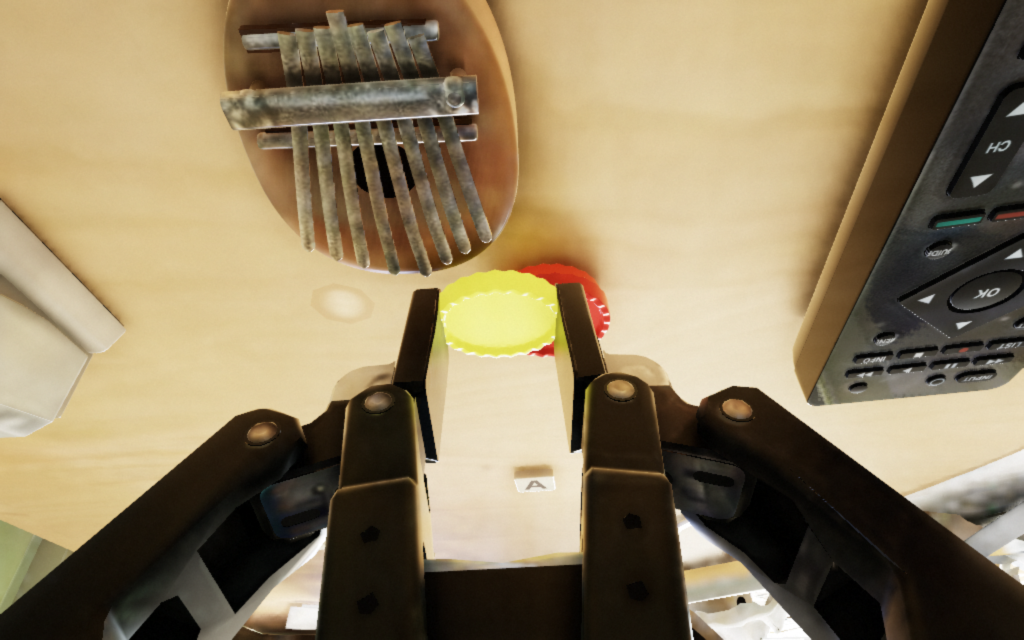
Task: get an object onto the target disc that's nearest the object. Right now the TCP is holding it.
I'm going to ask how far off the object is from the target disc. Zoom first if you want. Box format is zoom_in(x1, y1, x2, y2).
zoom_in(280, 80, 700, 500)
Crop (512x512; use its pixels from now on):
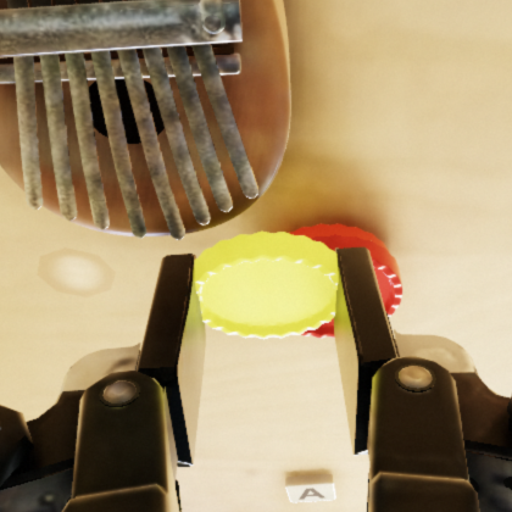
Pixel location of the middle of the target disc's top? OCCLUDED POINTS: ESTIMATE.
[332, 300]
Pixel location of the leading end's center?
[267, 276]
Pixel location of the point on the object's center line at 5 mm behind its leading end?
[267, 297]
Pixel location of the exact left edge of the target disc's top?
[261, 303]
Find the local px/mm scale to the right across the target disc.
4.4
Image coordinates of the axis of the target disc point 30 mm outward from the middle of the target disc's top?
[342, 420]
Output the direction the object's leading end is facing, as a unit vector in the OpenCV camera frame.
[-0.04, -0.85, 0.52]
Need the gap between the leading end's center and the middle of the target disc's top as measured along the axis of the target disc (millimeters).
5
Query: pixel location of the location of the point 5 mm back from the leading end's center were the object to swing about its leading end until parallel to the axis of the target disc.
[267, 296]
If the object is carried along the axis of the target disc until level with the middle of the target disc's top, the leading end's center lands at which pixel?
[267, 257]
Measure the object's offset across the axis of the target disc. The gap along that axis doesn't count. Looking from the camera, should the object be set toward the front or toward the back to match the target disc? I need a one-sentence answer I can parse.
It should be set toward the back.
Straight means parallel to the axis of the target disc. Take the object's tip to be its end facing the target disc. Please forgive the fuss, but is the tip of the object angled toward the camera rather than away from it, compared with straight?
Yes
